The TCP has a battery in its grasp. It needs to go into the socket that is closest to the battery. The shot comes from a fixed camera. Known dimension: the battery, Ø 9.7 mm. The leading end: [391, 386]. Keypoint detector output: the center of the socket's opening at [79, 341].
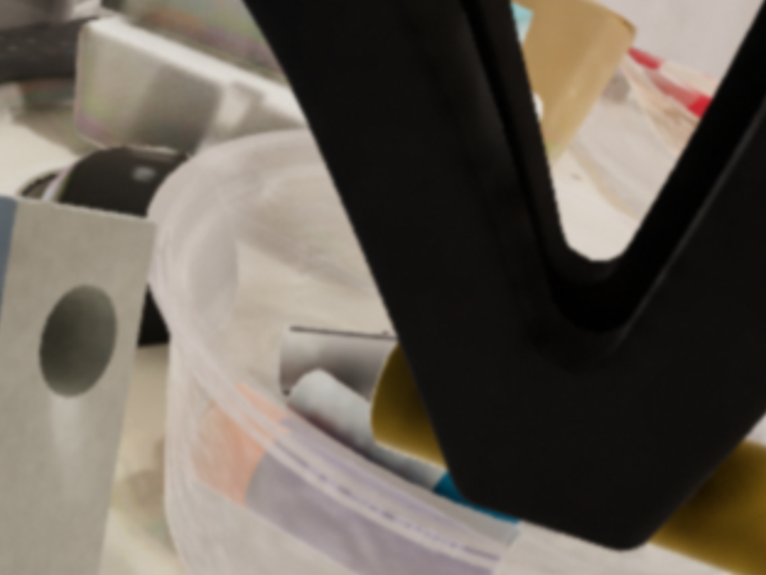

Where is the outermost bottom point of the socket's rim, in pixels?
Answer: [64, 397]
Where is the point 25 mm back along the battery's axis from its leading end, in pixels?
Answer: [688, 488]
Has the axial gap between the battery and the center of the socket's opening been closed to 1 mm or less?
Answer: no
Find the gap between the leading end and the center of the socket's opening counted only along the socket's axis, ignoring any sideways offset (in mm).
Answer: 28 mm
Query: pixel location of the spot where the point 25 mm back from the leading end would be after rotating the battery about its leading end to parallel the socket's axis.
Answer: [694, 468]
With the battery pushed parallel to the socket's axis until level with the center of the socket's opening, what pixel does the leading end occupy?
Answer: [121, 315]
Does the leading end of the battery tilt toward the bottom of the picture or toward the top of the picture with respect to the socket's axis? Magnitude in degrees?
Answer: up, 3°
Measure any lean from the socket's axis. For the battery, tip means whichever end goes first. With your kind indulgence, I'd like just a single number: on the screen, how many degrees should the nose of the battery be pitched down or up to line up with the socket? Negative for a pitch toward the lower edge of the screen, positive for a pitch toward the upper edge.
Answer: -3°
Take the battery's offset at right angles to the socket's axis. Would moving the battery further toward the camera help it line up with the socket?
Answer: Yes
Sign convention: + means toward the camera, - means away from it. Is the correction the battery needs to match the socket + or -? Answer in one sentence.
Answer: The correction is +.
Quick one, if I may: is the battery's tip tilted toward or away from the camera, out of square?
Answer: Toward
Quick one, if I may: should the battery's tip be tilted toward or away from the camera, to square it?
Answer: Away
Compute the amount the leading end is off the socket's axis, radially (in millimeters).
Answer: 6 mm
